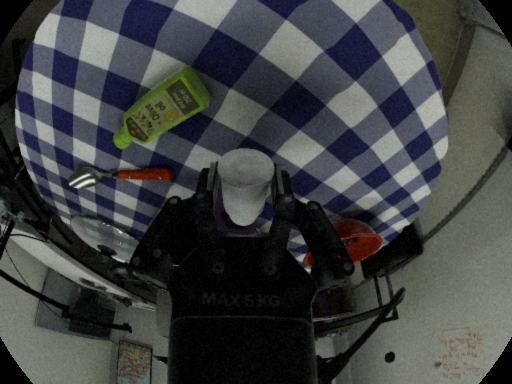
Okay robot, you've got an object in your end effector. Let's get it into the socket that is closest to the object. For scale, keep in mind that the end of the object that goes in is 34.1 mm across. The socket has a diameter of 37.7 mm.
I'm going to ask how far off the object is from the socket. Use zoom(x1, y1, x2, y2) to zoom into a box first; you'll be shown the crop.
zoom(140, 100, 310, 270)
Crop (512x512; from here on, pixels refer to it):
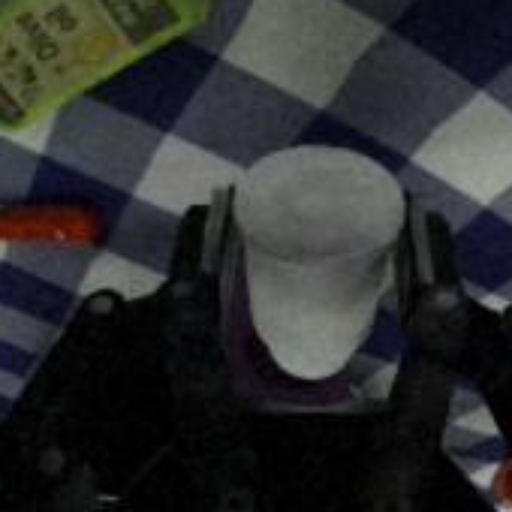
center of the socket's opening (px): (288, 349)
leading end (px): (310, 346)
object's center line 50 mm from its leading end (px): (316, 249)
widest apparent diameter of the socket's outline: 89 px
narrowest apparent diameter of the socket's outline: 74 px
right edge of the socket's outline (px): (331, 363)
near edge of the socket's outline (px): (276, 386)
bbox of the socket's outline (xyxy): [244, 313, 332, 388]
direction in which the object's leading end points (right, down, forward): [-0.08, 0.65, 0.76]
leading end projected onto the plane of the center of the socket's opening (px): (293, 395)
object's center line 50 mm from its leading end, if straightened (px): (344, 253)
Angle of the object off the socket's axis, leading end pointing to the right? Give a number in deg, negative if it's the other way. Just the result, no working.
9.1
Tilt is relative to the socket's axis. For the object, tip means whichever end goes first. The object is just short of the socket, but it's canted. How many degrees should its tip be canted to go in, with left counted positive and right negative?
+9.1°
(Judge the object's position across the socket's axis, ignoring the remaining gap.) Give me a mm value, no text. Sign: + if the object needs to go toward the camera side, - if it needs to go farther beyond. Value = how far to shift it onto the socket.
-20.3
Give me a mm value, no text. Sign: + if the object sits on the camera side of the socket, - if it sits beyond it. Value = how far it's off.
20.3
